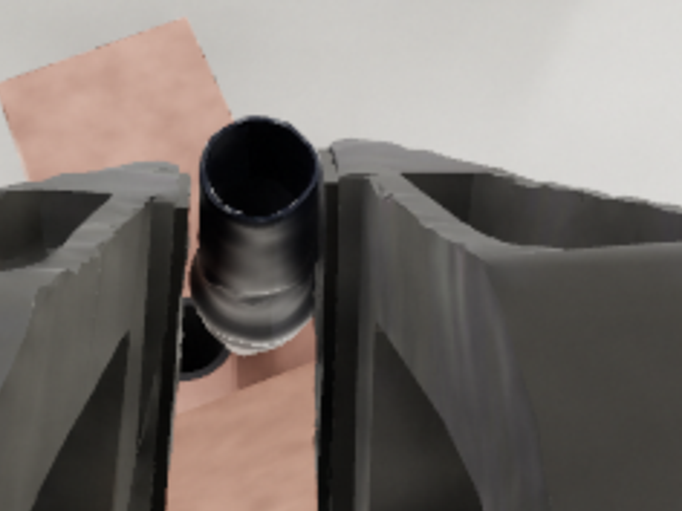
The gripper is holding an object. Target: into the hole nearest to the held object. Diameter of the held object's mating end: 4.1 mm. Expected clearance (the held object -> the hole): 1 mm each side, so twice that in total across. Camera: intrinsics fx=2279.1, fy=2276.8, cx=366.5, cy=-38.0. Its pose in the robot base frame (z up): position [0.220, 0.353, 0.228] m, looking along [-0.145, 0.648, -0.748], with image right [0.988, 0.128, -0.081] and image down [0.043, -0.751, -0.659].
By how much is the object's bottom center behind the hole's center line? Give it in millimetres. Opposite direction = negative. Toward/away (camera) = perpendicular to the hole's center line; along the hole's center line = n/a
-1.7
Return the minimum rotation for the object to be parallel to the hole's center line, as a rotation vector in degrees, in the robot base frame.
[-17, -10, 0]
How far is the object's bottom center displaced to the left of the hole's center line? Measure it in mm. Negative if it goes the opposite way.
-4.4
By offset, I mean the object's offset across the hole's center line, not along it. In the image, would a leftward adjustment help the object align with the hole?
Yes
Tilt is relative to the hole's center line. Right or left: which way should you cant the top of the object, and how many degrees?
Left, 3 degrees
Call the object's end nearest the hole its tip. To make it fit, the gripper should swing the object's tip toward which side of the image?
Right
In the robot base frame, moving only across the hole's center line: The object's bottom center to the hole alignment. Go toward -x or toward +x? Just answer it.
-x
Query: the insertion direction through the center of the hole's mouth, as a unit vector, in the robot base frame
[0.00, 0.00, -1.00]
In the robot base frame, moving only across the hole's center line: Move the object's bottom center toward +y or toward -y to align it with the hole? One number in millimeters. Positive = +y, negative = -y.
0.0
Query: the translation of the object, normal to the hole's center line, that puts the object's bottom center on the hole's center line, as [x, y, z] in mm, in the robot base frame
[-4.7, 0.0, 0.0]
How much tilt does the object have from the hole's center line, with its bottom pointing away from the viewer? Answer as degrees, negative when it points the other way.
19
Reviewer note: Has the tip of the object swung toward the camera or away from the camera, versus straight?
The tip has swung 19° away from the camera.
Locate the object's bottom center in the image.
[244, 336]
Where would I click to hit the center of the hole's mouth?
[186, 338]
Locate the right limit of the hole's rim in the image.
[225, 328]
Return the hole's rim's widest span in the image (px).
79
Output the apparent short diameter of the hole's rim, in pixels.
67
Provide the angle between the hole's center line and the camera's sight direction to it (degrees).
33
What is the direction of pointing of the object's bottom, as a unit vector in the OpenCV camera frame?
[-0.06, 0.40, 0.91]
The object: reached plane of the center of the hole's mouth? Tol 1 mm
Yes
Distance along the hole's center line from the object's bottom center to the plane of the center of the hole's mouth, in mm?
0.8 mm
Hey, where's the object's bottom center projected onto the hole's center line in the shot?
[185, 333]
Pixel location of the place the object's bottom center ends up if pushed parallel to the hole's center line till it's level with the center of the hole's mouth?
[246, 342]
